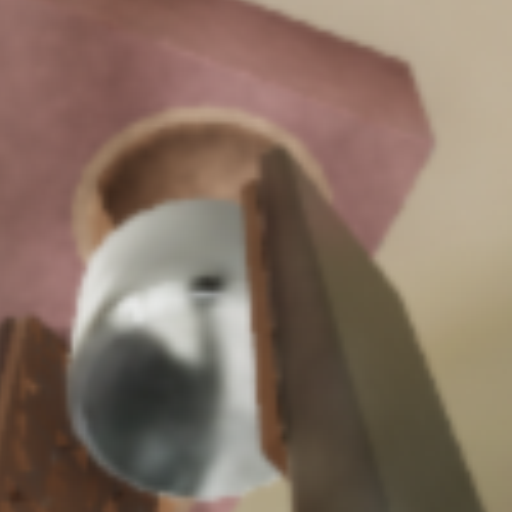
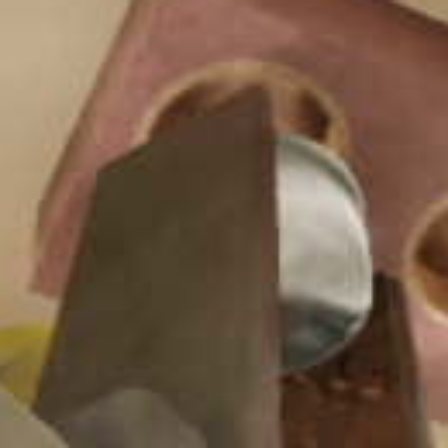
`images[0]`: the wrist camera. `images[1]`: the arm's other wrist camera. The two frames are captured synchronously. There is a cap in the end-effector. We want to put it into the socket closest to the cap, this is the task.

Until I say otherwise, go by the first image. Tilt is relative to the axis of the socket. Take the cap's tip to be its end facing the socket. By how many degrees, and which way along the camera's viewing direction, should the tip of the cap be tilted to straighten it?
4° toward the camera
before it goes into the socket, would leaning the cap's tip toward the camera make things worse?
no
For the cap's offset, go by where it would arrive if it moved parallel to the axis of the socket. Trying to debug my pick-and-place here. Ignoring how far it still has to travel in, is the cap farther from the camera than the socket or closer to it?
Farther
